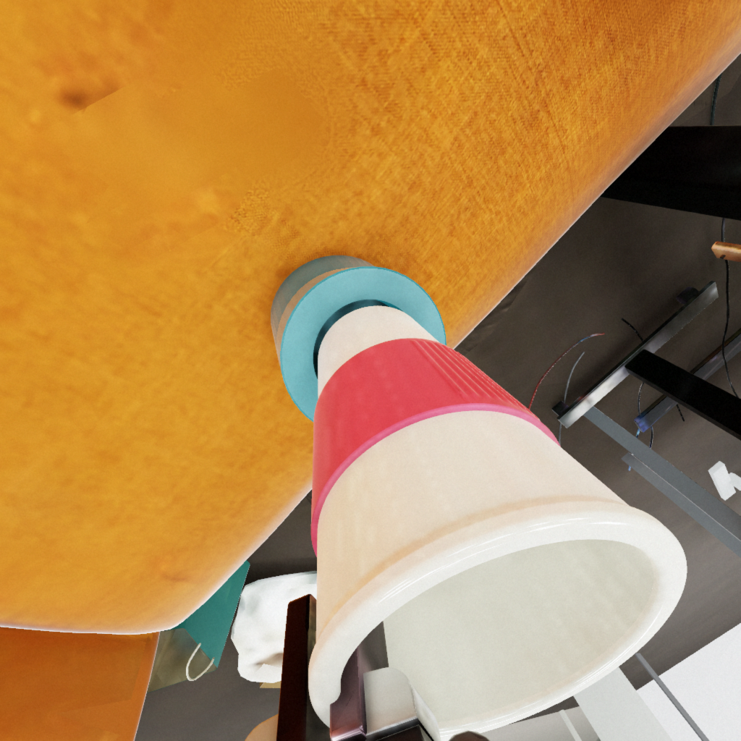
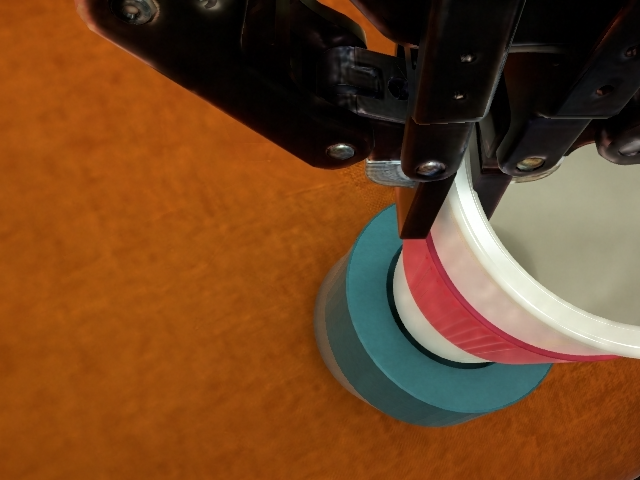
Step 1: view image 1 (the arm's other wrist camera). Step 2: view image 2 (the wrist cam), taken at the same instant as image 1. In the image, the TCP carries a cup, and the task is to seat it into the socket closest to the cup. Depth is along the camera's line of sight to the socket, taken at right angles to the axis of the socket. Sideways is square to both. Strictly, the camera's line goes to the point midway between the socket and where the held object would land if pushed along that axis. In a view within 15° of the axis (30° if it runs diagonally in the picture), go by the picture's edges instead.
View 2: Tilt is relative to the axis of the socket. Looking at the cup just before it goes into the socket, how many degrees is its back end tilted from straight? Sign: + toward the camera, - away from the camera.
+14°
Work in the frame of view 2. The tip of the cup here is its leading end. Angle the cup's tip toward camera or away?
toward
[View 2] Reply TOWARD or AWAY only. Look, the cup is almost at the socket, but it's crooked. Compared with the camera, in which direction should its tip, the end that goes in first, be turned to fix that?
TOWARD
